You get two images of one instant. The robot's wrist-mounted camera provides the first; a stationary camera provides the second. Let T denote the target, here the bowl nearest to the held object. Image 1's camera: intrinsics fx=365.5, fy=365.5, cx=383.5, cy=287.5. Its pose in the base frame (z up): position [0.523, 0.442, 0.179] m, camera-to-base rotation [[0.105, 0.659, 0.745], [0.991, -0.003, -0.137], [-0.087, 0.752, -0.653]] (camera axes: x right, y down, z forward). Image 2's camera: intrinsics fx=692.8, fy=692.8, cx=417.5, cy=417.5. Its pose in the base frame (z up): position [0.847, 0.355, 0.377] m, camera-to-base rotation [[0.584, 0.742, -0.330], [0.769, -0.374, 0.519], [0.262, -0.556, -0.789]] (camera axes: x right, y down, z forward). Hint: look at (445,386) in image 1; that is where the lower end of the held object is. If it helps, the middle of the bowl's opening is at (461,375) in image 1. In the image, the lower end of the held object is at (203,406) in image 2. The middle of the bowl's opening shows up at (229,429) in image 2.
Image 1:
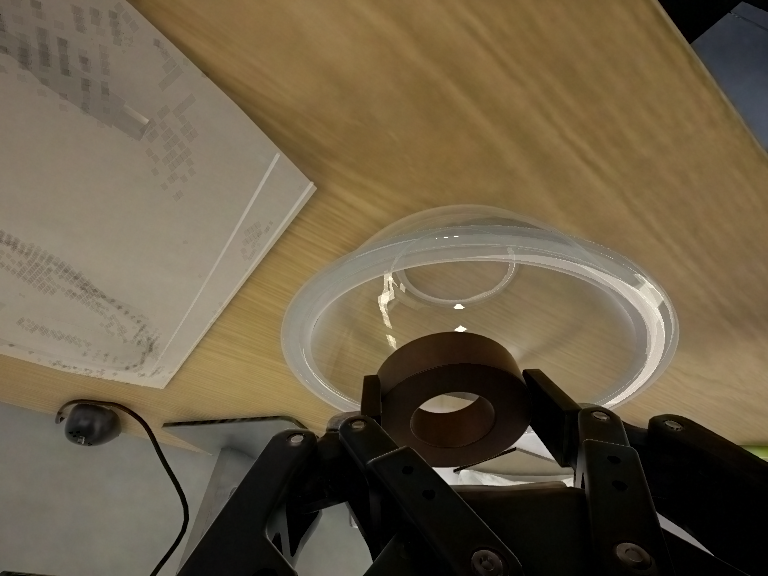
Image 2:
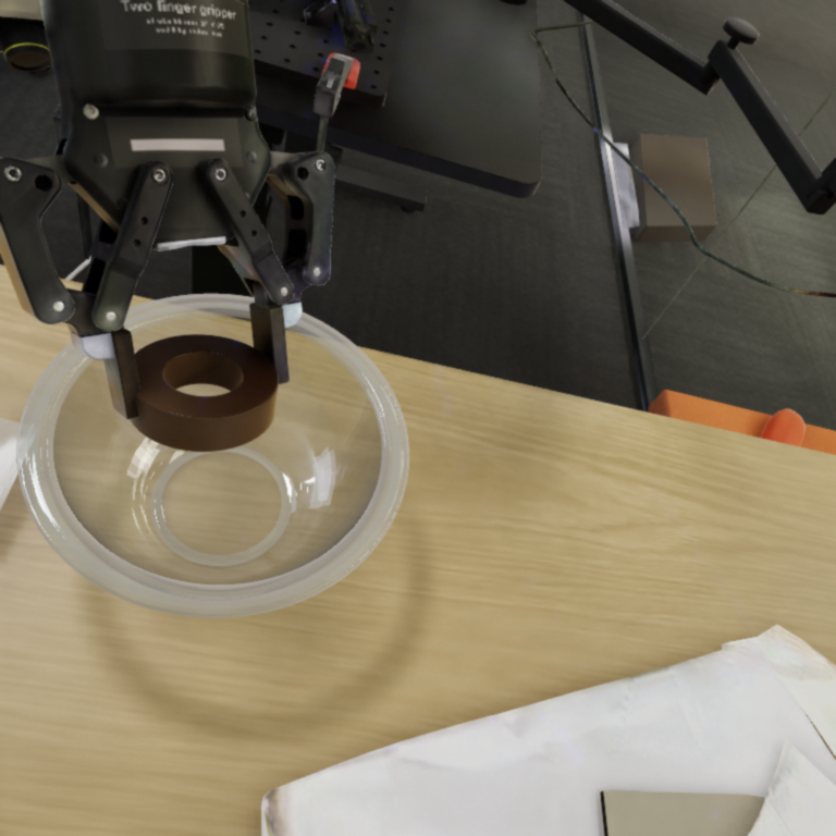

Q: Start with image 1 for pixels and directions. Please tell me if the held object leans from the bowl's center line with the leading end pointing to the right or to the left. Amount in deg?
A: 9 degrees left

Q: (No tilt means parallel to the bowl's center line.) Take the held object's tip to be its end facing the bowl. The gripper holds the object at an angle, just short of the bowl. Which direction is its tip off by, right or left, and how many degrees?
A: Left, 9 degrees

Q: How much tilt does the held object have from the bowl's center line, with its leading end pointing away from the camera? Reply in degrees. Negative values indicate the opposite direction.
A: 16

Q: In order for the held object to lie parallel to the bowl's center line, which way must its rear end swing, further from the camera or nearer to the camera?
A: further

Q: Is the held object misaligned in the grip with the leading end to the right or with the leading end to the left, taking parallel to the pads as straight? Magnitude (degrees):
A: 0 degrees

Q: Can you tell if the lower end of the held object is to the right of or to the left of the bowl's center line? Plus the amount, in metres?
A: 0.0077 m left

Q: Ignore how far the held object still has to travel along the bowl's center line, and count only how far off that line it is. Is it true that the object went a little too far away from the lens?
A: No

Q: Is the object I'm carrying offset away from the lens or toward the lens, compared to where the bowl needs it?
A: It's offset toward the lens.
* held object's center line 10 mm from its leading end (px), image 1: (449,404)
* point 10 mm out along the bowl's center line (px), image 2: (230,417)
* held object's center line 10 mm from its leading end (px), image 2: (203,388)
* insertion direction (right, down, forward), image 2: [-0.26, 0.56, 0.79]
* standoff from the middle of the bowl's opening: 0.0116 m
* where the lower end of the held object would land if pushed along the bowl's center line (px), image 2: (202,420)
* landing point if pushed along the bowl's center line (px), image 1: (444,364)

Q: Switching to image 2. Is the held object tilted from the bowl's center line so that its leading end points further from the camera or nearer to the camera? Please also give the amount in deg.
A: 18 degrees nearer

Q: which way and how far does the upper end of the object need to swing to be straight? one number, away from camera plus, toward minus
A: -18°
